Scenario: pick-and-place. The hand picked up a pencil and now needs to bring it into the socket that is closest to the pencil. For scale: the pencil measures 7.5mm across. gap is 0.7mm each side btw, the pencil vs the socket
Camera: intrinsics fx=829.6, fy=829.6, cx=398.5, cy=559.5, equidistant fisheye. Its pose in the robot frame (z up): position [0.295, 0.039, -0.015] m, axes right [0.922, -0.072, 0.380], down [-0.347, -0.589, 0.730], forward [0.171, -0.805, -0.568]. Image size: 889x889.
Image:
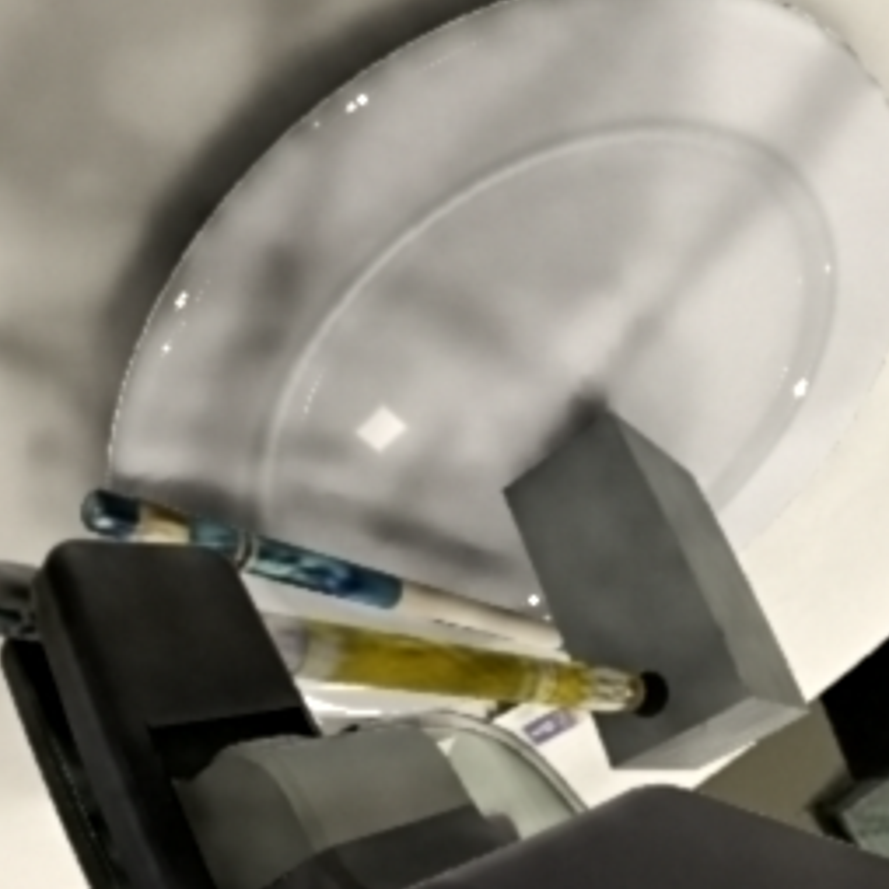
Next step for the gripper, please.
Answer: Tilt the pencil's tail end 2° up in the image and 6° towards the camera, pivoting on its leading end. Then slide it straight in.
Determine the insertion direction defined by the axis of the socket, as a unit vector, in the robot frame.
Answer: [0.66, -0.75, 0.00]
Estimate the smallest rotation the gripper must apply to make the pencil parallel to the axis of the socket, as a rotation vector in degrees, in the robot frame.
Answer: [2, 2, -6]
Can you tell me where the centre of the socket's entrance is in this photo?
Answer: (647, 694)
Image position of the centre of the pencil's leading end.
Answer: (630, 692)
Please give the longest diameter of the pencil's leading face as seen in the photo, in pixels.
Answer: 39 px
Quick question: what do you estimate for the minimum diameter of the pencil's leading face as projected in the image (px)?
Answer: 32 px
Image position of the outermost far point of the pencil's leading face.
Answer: (615, 688)
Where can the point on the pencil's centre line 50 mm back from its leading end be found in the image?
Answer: (427, 666)
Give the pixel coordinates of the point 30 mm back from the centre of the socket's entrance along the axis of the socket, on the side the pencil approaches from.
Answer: (566, 678)
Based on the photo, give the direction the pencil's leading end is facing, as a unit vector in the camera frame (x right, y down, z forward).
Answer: [0.74, 0.19, 0.65]
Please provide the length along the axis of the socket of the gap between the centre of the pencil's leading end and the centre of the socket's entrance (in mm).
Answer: 8 mm
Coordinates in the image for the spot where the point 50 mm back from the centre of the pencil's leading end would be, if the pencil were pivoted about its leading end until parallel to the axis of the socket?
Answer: (459, 657)
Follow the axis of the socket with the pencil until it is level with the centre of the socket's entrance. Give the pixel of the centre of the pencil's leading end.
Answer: (648, 695)
